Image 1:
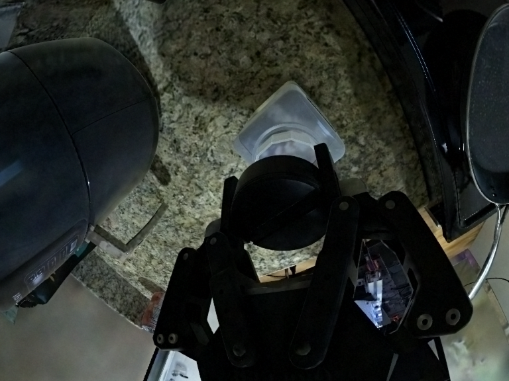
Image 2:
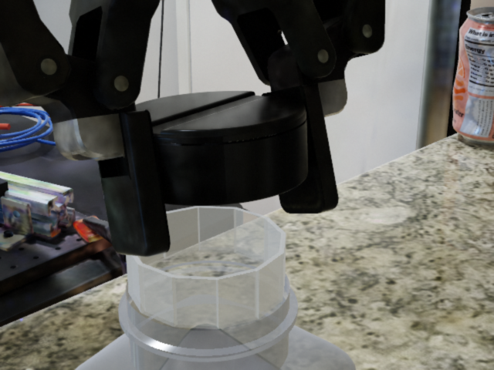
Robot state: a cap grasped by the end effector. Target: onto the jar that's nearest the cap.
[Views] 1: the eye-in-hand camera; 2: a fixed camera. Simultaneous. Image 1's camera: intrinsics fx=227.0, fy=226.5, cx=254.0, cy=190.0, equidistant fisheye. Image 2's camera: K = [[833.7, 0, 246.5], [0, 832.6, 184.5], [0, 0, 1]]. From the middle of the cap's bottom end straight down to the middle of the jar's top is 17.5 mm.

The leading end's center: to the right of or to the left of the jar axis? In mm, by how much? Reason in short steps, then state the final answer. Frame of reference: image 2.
Leading end at [216, 177], jar at [206, 239]
Gap along the axis ≈ 17.5 mm
Pushed straight on, it lands at [217, 231]
Its miss has a component of 11.0 px to the right
Scale that way ≈ 3.39 px/mm
Offset = 11.0 / 3.39 = 3.2 mm
=> 3.2 mm right

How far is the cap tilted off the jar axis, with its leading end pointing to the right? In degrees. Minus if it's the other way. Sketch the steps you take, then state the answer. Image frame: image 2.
Leading end at [216, 177]
20 mm back along its center line: [212, 109]
If it were straight, that would be at [215, 111]
The difference has a component of 3.0 px to the left
At about 3.56 px/mm, that's 3.0 / 3.56 = 0.8 mm
Its tail end leans asin(0.8 / 20) = 2° that way, so its leading end points to the right
=> 2

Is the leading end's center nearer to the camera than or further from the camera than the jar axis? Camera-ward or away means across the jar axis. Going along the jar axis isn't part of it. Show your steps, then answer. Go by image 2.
Image 2: leading end at [216, 177], jar at [206, 239]
Image 1: leading end at [282, 195], jar at [289, 174]
Let g be the gap along the axis, d the offset away from image 2's camera, and s the offset to the right in image 2
s ≈ 3.2 mm
In image 2 it looks 17.9 mm out along the axis: 0.89 g + 0.46 d = 17.9
In image 1 it looks 12.0 mm out along the axis: 0.45 g + 0.88 d - 0.14 s = 12.0
Solving: g = 17.4 mm, d = 5.2 mm
=> further

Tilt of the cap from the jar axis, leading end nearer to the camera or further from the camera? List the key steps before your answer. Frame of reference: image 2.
Leading end at [216, 177]
20 mm back along its center line: [212, 109]
If it were straight, that would be at [215, 111]
The difference has a component of 2.6 px further from the camera
At about 1.14 px/mm, that's 2.6 / 1.14 = 2.3 mm
Its tail end leans asin(2.3 / 20) = 7° that way, so its leading end points nearer to the camera
=> nearer
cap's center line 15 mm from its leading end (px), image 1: [282, 213]
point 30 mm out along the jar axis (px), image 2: [204, 143]
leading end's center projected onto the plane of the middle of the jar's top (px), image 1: [283, 180]

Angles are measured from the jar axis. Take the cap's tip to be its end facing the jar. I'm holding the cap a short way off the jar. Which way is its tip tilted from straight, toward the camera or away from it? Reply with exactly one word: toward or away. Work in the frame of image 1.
toward

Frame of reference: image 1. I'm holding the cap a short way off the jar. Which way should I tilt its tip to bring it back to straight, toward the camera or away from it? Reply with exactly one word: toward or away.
away
